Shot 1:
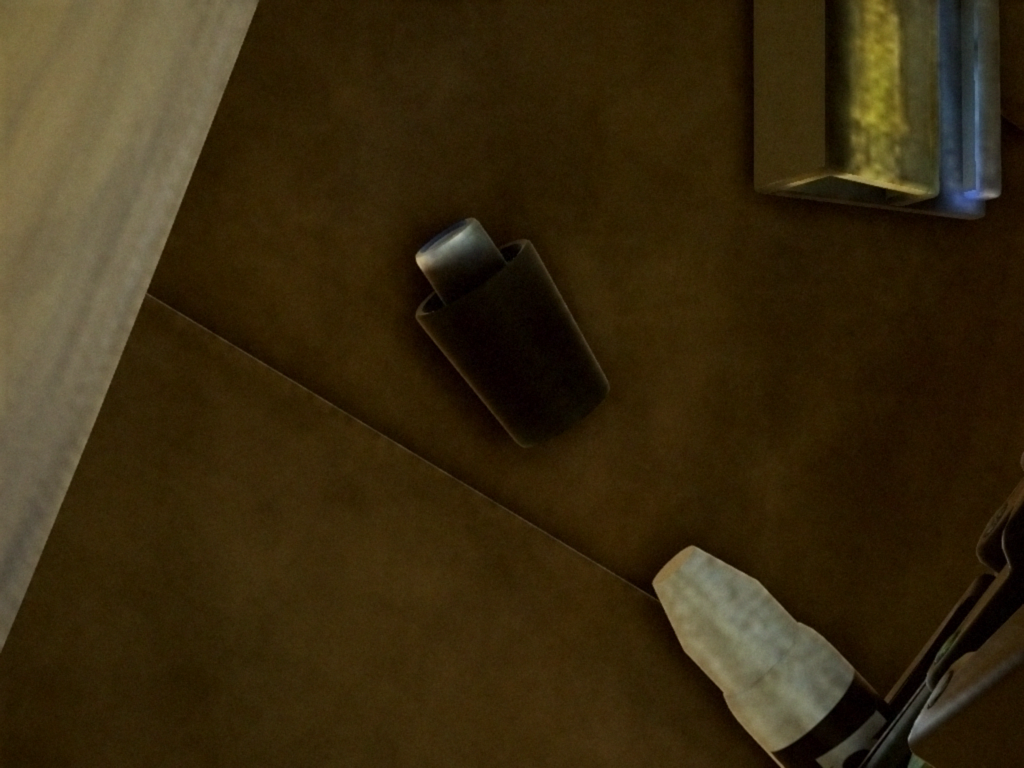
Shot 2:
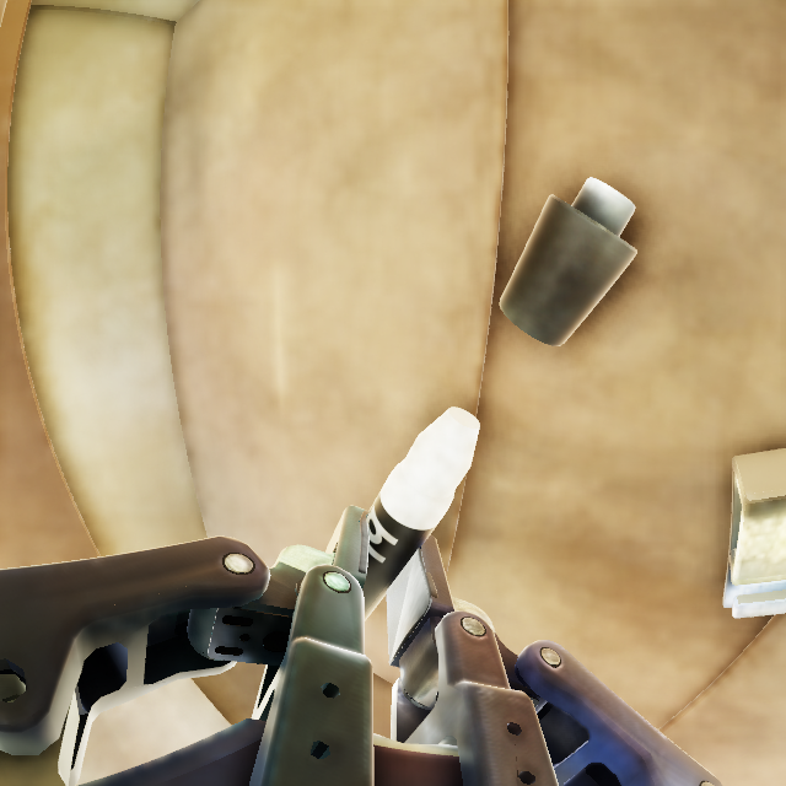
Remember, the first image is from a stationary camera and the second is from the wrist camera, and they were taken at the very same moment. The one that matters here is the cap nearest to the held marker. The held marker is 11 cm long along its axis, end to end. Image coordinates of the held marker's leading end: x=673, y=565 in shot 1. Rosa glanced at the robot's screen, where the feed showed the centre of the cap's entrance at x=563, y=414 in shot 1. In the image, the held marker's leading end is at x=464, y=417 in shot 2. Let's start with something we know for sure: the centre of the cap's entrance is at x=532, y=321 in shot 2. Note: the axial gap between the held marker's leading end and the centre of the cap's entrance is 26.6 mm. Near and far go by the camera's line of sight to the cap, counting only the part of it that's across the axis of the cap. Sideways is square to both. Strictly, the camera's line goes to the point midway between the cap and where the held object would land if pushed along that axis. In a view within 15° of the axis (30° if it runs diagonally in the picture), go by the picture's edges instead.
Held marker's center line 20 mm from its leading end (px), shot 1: x=768, y=665
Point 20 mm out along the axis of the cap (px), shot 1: x=640, y=528
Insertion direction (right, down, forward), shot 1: [-0.55, -0.81, -0.22]
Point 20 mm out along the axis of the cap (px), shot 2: x=482, y=394
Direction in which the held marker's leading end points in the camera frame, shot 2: [0.40, -0.81, -0.42]
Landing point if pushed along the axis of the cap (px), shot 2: x=529, y=322
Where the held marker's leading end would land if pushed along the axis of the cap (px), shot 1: x=570, y=413
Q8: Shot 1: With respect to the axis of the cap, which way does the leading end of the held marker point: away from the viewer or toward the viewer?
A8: Away
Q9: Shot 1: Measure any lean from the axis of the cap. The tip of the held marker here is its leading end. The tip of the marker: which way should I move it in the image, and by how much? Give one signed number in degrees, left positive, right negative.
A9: -9°
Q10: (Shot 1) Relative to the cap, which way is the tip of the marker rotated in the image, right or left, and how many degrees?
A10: Left, 9 degrees
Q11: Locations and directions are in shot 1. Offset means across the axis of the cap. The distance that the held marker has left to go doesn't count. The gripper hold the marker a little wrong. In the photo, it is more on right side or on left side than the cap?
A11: Right side
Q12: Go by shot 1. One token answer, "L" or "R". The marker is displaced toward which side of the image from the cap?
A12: R
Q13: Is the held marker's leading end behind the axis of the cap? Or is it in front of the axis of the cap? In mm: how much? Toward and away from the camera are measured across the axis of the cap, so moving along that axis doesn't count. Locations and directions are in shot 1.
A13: 1.7 mm in front
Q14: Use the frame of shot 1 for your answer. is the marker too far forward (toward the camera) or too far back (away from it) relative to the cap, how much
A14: too far forward, 1.7 mm
